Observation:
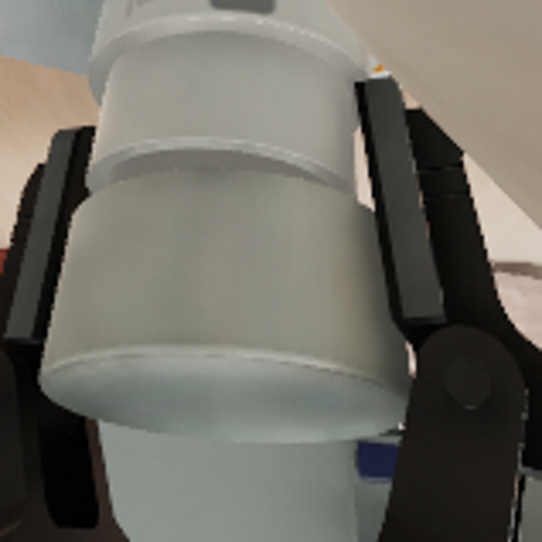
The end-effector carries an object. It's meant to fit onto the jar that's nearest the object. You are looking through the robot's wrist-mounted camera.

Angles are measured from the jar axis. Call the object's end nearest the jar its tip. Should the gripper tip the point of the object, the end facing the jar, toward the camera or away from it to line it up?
Toward the camera
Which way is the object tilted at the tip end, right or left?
Left
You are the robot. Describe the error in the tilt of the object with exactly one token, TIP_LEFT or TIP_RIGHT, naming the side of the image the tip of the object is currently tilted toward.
TIP_LEFT
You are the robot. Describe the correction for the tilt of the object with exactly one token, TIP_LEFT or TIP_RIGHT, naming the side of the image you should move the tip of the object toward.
TIP_RIGHT
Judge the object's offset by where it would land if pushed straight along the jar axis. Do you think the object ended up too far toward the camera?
No
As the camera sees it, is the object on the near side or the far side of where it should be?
the far side
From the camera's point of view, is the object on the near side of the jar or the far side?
The far side.
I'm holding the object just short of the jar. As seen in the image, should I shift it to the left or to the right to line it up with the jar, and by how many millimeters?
To the left, 2.1 mm
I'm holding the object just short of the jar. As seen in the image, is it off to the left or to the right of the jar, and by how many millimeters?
To the right, 2.1 mm
